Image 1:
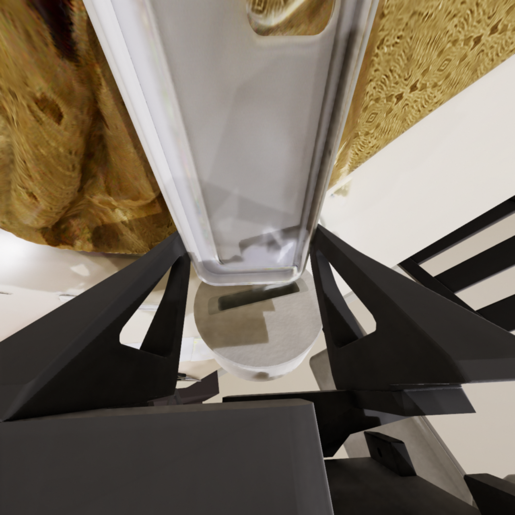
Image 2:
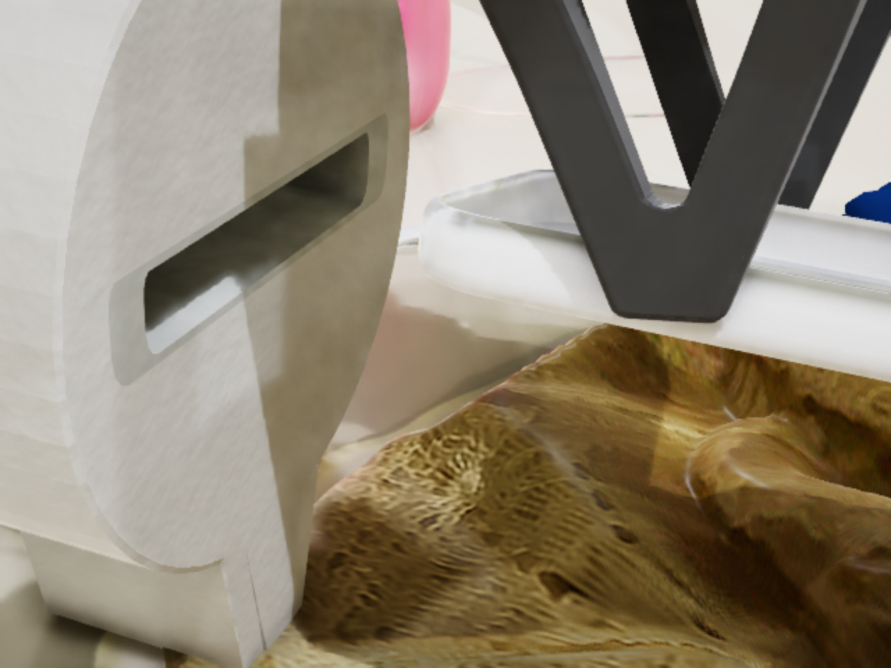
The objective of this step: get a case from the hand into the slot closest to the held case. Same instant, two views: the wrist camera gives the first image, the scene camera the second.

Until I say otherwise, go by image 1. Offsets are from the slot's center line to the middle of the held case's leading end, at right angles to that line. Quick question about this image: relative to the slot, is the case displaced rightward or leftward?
It's displaced leftward.
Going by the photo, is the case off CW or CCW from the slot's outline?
It's off 13.0° CW.
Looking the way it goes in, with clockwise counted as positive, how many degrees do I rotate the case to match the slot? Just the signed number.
-13.0
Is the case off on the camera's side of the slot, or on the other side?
the camera's side
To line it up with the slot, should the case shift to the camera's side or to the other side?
the other side
